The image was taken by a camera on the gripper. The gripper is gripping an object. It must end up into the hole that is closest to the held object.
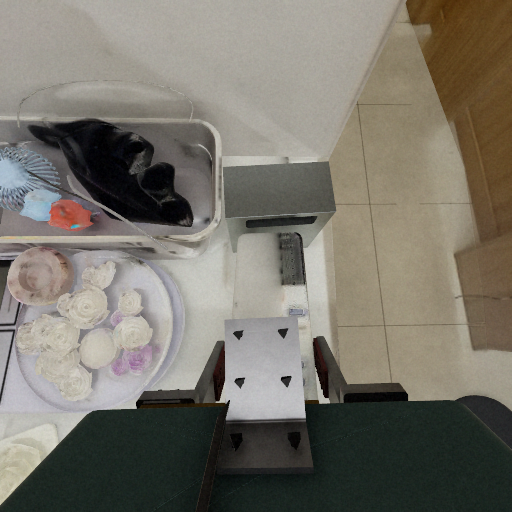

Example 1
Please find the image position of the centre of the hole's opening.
[281, 222]

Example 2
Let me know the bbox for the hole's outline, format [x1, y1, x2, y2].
[245, 215, 318, 228]

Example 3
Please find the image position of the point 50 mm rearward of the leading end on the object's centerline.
[270, 290]

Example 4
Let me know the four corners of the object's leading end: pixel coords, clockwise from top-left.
[241, 232], [298, 230], [297, 241], [243, 243]

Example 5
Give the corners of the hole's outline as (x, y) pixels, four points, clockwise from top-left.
[245, 220], [318, 215], [313, 223], [245, 228]

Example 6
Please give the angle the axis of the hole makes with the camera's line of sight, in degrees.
70.2°

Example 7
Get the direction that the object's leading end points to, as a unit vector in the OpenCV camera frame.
[0.01, -0.85, 0.53]

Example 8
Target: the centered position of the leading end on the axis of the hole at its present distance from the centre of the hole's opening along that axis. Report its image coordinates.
[281, 228]

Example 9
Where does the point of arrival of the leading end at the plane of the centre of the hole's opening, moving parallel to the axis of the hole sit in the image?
[269, 231]

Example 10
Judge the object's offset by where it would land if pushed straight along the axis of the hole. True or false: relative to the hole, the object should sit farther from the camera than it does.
False

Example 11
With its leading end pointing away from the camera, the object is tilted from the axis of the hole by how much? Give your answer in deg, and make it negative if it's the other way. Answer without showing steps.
+18.9

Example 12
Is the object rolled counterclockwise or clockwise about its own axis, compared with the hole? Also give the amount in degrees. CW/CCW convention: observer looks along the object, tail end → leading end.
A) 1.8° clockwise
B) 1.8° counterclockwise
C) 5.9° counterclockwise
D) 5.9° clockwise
C

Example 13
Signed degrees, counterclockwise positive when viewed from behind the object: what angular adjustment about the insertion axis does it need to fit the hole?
-5.9

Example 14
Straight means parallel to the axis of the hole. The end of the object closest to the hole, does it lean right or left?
It leans right.

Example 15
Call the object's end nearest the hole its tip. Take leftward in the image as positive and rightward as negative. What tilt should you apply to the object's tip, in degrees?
3.2°
